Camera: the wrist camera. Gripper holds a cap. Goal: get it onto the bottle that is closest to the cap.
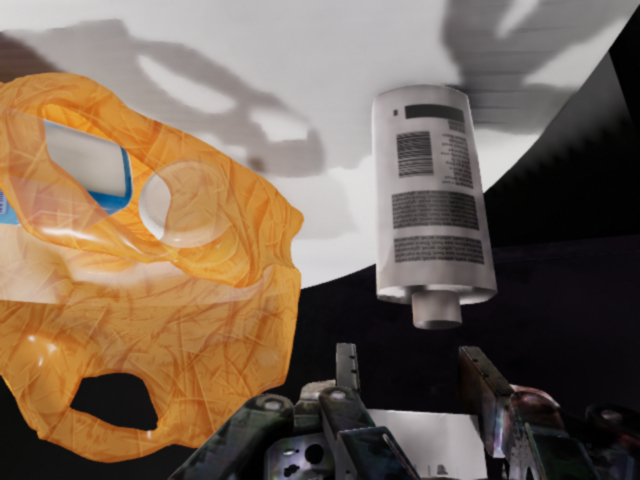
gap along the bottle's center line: 31.3 mm
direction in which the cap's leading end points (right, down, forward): [0.05, -0.91, 0.42]
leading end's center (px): (411, 412)

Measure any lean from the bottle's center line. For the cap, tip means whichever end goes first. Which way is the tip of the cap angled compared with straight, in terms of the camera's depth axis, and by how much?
Away from the camera, 2°
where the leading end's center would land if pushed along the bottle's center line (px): (407, 325)
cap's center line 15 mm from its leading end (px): (413, 459)
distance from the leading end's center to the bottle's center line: 11.6 mm
